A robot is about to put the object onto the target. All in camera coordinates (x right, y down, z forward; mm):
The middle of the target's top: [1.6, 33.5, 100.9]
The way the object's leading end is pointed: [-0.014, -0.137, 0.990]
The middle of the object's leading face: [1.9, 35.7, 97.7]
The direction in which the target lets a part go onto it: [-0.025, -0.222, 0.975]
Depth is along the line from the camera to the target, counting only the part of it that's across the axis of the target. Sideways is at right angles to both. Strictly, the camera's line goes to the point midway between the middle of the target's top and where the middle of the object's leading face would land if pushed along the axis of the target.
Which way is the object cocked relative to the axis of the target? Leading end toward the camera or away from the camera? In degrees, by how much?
away, 5 degrees
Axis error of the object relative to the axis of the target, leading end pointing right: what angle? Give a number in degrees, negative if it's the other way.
0
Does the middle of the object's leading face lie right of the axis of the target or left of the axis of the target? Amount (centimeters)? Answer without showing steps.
0.0 cm
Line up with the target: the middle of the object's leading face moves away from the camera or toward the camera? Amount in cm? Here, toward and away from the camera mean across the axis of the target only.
toward, 0.1 cm
